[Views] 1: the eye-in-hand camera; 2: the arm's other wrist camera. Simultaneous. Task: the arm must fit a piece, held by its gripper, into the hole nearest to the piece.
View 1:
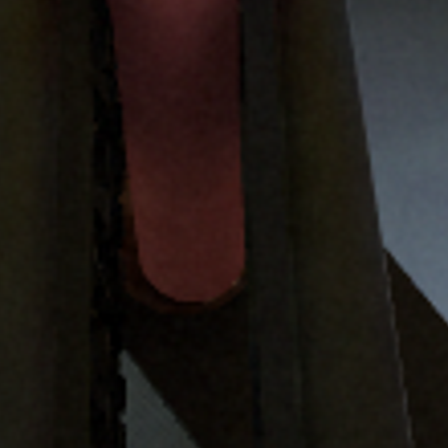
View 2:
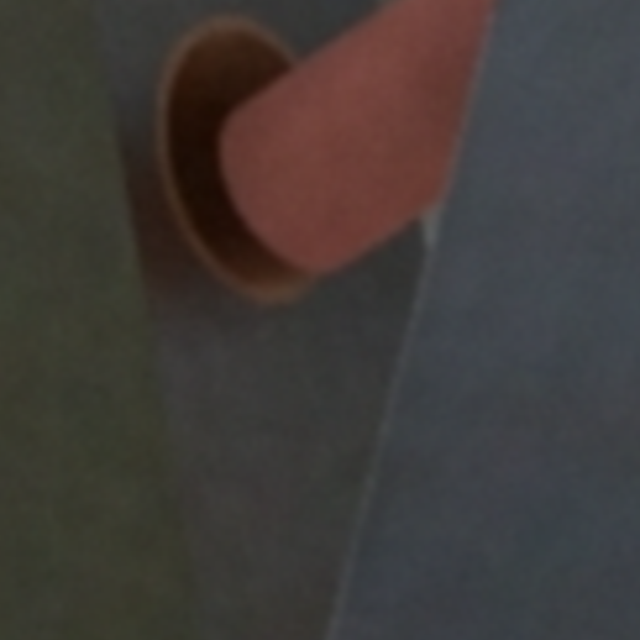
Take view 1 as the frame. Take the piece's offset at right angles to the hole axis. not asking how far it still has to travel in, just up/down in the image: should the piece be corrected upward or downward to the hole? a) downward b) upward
b
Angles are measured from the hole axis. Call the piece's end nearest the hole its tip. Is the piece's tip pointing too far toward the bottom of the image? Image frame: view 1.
Yes
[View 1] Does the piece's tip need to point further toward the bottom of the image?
No
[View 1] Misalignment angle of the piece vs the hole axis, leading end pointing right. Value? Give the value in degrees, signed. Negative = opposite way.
11
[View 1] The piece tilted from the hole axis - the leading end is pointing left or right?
Right
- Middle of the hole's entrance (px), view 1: (182, 229)
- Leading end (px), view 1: (192, 250)
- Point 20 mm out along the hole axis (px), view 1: (217, 184)
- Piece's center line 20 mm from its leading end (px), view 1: (186, 164)
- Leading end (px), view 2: (285, 189)
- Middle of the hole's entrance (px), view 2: (252, 157)
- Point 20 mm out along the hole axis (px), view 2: (531, 82)
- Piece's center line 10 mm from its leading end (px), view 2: (407, 107)
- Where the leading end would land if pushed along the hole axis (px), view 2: (246, 199)
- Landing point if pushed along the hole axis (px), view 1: (187, 255)
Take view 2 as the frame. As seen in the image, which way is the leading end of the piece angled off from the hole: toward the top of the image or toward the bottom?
bottom
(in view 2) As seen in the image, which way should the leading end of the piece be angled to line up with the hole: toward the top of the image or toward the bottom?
top
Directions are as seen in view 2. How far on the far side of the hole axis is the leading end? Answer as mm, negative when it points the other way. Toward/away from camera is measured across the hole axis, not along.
-1.6
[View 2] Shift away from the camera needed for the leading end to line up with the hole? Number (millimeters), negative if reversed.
1.6
